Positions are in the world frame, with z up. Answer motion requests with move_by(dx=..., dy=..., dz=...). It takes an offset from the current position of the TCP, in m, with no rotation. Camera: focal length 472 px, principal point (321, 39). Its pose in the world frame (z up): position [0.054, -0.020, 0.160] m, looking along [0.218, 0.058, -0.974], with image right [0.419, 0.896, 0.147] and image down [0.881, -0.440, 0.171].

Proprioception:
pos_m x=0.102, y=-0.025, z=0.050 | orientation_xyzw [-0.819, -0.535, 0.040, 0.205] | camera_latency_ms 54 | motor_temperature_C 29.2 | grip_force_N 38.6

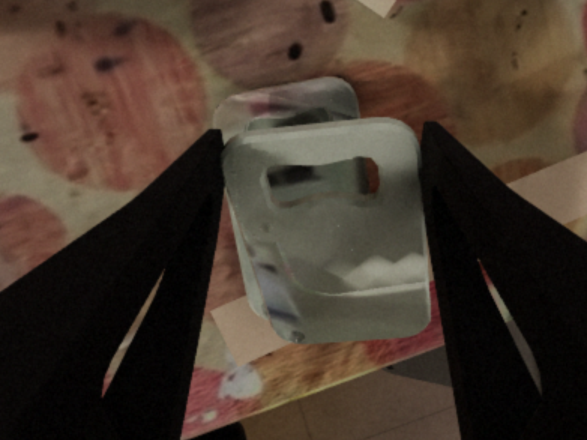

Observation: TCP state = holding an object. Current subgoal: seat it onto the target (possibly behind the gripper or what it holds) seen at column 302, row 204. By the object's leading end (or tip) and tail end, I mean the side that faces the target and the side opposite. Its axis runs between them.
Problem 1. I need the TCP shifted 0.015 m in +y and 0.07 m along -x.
move_by(dx=-0.070, dy=0.015, dz=0.000)
